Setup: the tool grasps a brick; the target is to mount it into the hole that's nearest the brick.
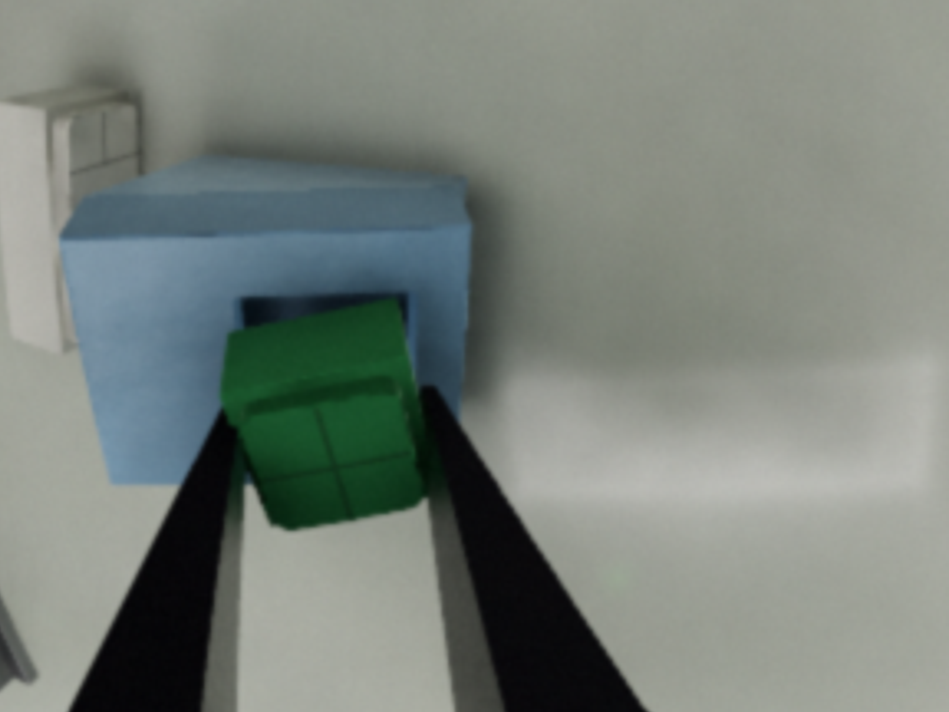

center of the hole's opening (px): [327, 371]
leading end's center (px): [330, 384]
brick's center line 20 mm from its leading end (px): [334, 452]
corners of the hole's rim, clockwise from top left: [232, 297], [417, 291], [413, 434], [247, 441]
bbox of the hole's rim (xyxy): [232, 291, 417, 441]
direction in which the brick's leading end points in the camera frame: [-0.10, -0.39, 0.92]
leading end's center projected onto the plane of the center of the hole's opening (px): [329, 364]
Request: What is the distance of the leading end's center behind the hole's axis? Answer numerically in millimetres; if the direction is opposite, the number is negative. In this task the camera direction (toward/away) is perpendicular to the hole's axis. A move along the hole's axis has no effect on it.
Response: -1.7
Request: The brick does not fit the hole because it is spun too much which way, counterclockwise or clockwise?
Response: counterclockwise
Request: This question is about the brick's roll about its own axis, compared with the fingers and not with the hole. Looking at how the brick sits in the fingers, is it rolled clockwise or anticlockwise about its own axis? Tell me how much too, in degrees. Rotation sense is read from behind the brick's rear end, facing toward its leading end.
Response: anticlockwise, 13°
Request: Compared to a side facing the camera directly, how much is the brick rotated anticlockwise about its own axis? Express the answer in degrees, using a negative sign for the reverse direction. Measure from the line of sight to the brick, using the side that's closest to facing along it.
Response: 11
